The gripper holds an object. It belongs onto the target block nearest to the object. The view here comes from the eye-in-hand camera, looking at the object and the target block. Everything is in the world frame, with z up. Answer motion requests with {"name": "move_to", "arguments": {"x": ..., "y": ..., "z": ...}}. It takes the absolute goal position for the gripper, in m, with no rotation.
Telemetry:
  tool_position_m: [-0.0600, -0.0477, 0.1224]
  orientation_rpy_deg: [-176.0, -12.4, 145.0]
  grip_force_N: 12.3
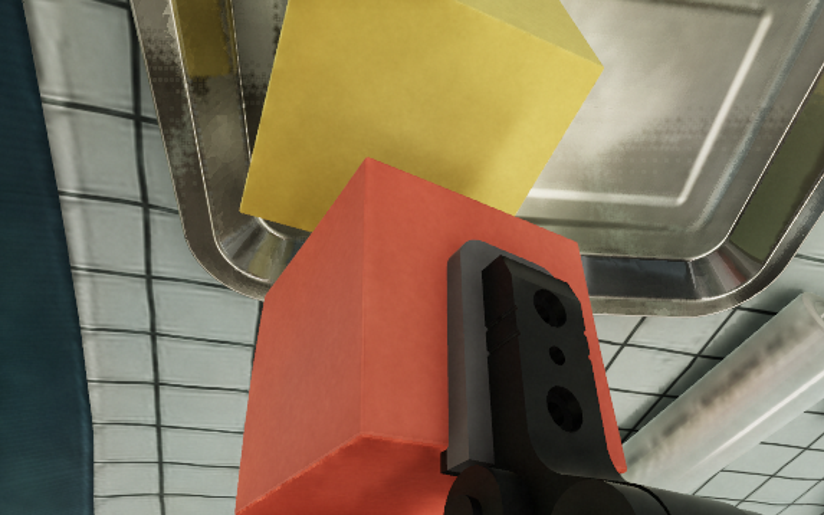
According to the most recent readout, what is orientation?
[-176.0, -12.4, 145.0]
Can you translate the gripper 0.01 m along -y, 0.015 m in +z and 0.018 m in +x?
{"name": "move_to", "arguments": {"x": -0.0420, "y": -0.0577, "z": 0.1374}}
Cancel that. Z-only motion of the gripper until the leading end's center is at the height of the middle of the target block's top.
{"name": "move_to", "arguments": {"x": -0.0600, "y": -0.0477, "z": 0.0905}}
